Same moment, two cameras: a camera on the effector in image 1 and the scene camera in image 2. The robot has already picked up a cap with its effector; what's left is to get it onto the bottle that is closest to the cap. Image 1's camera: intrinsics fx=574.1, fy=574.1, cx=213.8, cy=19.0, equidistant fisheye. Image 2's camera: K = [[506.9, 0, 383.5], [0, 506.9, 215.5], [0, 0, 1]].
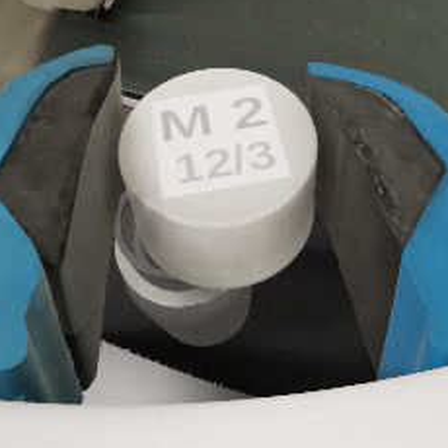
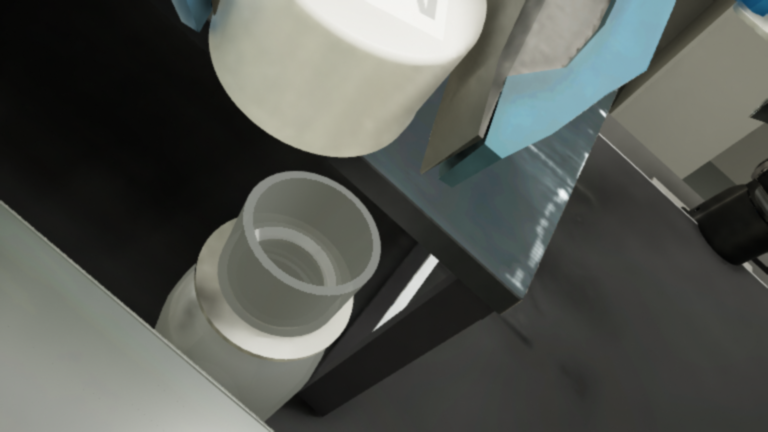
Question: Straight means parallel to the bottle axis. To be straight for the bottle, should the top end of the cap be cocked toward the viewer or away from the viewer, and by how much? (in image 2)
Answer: Away from the viewer, 12.3°
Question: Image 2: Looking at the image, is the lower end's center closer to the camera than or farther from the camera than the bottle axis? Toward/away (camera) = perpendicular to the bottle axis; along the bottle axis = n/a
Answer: farther
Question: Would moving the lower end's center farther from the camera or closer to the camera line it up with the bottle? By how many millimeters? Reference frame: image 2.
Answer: closer, 6.5 mm
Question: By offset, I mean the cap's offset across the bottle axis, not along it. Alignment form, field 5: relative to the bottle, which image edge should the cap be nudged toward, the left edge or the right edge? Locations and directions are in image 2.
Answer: Right edge
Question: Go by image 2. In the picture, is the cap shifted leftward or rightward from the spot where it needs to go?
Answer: It's shifted leftward.
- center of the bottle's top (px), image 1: (170, 220)
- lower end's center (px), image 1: (224, 207)
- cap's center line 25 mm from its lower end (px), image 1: (217, 143)
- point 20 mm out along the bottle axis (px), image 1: (162, 199)
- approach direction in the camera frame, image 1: [0.04, 0.60, 0.80]
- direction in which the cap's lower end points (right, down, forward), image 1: [0.07, 0.76, 0.65]
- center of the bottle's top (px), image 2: (316, 229)
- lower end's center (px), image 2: (320, 61)
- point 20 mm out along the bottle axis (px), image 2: (351, 178)
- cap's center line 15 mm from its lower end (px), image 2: (350, 6)
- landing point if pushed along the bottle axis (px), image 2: (263, 175)
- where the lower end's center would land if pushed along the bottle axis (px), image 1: (227, 245)
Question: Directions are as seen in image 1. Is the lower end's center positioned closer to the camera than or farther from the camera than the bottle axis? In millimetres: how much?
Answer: closer, 11.5 mm
